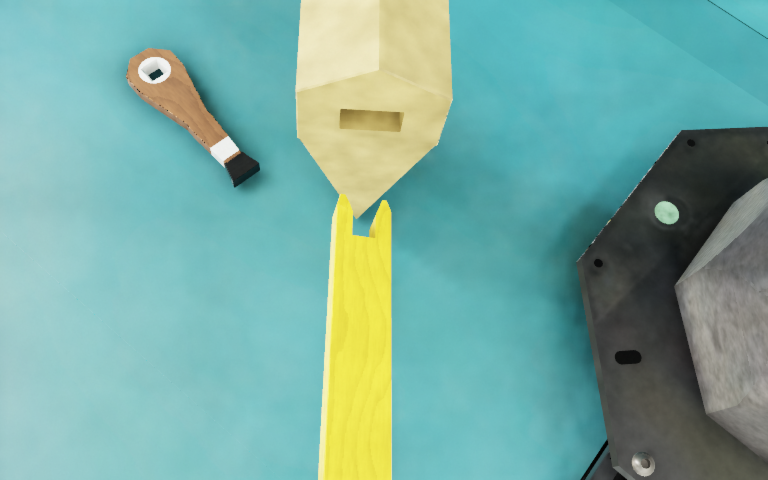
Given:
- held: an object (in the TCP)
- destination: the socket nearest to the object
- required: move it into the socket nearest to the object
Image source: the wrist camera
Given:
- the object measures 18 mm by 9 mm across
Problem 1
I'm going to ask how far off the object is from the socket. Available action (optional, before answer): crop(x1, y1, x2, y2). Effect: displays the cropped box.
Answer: crop(180, 30, 610, 460)
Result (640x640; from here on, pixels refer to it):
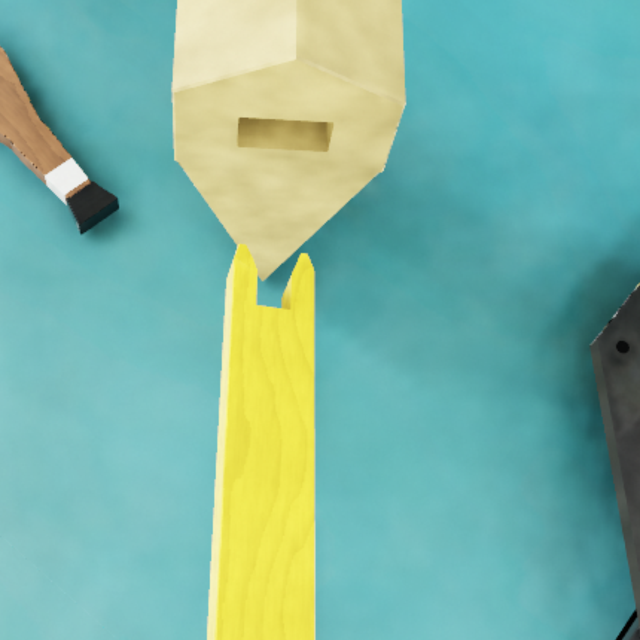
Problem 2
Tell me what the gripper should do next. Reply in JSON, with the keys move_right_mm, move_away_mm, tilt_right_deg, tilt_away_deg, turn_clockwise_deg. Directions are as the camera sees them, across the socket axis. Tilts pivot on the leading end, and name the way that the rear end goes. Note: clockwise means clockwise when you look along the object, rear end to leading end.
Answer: {"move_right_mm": 2.8, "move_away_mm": -2.2, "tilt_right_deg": 0, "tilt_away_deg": 11, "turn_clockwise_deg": -8}
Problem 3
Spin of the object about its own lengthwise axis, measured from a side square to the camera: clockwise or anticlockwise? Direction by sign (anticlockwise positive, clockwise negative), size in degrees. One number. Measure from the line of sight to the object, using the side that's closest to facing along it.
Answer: -11.7
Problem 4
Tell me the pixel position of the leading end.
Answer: x=270, y=256
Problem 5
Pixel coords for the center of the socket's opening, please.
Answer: x=284, y=135
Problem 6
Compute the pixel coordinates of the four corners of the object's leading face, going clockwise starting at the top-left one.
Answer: x=237, y=241, x=309, y=252, x=301, y=271, x=231, y=260
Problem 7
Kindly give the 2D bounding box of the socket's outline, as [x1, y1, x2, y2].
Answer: [236, 117, 334, 151]
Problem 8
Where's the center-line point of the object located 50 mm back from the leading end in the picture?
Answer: x=265, y=461
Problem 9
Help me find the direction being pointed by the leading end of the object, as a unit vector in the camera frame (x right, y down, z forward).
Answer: [0.00, -0.84, 0.55]
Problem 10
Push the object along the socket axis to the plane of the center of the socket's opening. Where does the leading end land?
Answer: x=272, y=139
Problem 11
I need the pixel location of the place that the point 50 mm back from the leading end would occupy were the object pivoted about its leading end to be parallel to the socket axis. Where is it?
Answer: x=266, y=476
